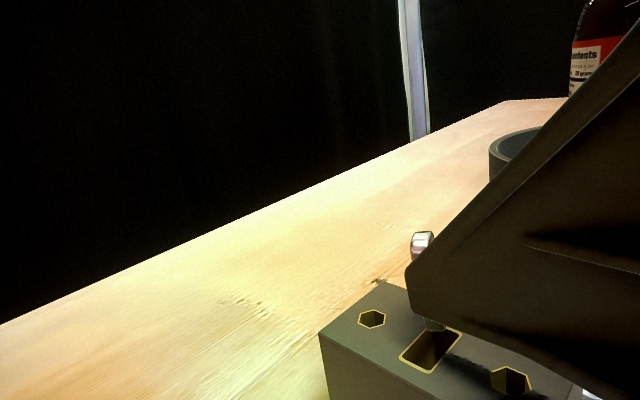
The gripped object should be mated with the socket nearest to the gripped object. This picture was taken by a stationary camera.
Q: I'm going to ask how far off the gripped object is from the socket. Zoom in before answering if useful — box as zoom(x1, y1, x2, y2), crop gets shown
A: zoom(310, 170, 540, 400)
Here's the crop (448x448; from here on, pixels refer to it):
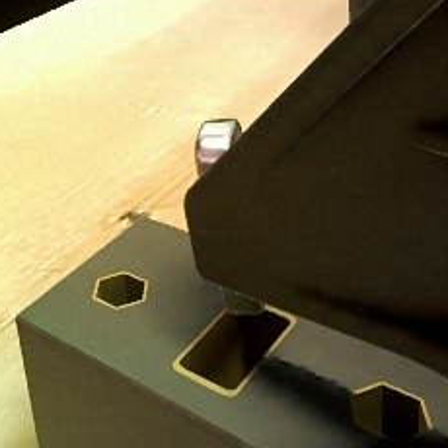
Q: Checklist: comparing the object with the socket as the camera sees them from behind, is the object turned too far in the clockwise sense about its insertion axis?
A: No
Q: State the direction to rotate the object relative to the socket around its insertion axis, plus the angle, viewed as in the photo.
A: clockwise, 23.8°
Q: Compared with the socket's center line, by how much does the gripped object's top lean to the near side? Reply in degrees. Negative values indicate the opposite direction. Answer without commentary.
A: -5.0
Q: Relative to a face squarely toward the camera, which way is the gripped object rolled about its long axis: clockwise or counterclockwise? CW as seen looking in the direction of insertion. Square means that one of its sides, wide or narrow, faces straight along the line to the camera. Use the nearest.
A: Clockwise
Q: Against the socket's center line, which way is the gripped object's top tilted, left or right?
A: Left
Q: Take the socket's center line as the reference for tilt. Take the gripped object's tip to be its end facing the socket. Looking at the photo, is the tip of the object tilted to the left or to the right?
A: To the right.
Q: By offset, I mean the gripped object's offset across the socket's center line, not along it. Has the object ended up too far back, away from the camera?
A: Yes
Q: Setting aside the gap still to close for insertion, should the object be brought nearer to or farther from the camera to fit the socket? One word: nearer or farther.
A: nearer
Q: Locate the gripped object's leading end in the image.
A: [249, 299]
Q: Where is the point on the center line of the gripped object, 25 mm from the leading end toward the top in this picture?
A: [216, 130]
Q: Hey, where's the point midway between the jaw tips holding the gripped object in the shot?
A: [217, 209]
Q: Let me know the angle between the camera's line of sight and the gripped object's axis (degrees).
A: 57.0°
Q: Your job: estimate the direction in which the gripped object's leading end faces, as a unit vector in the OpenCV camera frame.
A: [0.24, 0.95, 0.21]
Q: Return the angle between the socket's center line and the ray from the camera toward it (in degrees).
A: 48.9°
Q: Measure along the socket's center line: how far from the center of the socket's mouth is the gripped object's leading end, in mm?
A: 2.1 mm
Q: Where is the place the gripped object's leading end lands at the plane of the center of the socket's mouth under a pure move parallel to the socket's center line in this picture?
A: [250, 312]
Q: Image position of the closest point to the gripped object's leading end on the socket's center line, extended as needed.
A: [235, 328]
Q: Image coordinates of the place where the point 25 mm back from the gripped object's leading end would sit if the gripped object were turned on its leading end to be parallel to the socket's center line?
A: [241, 135]
